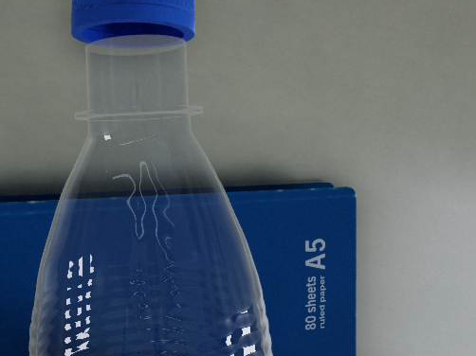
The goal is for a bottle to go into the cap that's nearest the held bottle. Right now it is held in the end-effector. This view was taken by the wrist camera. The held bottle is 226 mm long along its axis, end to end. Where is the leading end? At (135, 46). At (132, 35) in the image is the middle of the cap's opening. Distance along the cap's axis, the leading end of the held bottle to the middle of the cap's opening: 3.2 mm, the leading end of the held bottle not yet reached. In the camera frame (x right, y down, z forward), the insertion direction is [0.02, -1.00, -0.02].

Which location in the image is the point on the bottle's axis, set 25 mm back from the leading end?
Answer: (140, 145)
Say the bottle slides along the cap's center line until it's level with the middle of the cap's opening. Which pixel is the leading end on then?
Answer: (135, 33)
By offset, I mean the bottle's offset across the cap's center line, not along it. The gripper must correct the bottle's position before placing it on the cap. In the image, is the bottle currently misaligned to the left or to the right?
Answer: To the right
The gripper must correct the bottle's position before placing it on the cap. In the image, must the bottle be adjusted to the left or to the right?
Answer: To the left
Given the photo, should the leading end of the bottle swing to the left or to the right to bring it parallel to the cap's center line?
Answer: Right
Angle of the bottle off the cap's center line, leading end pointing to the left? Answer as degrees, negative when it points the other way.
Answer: 4
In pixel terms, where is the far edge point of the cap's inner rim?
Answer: (132, 46)
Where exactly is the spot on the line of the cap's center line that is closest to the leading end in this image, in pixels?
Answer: (132, 48)
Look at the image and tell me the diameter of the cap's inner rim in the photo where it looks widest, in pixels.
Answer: 102
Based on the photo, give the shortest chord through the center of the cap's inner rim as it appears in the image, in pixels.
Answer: 24
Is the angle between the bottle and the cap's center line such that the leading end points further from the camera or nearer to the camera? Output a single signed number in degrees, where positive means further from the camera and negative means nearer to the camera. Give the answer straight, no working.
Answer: -1
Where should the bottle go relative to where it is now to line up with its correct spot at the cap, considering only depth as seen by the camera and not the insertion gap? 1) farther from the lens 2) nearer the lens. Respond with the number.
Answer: 1
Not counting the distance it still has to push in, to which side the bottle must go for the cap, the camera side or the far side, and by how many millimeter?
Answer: To the far side, 2.6 mm.
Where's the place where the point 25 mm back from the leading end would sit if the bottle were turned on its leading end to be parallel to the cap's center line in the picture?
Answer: (133, 145)
